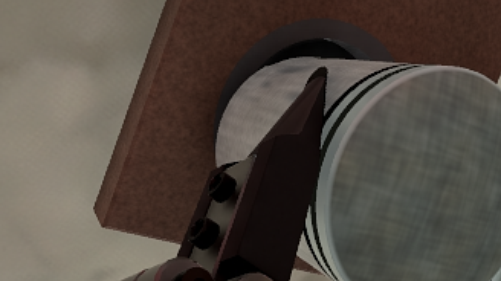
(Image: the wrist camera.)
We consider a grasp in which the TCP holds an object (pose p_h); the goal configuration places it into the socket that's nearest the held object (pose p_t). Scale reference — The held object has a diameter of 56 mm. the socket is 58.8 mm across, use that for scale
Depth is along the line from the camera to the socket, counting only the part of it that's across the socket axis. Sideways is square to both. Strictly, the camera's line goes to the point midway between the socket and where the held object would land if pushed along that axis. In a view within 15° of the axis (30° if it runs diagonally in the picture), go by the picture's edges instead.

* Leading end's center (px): (302, 148)
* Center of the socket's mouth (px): (319, 130)
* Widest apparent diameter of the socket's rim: 180 px
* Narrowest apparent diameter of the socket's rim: 158 px
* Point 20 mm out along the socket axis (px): (349, 142)
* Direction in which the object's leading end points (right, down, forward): [-0.48, -0.18, 0.86]
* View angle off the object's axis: 27°
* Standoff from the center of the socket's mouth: 7.3 mm
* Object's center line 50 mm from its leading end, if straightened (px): (389, 191)
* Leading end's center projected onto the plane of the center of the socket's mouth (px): (293, 143)
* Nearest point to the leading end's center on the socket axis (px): (329, 134)
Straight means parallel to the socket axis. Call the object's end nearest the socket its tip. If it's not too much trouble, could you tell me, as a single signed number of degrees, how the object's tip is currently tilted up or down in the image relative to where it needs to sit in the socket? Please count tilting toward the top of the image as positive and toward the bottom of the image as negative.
-3°
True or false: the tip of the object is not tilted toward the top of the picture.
True
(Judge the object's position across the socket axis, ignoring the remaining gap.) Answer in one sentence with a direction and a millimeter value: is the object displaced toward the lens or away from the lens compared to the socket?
It is displaced 6.7 mm toward the lens.
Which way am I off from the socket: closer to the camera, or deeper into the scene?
Closer to the camera.
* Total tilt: 3°
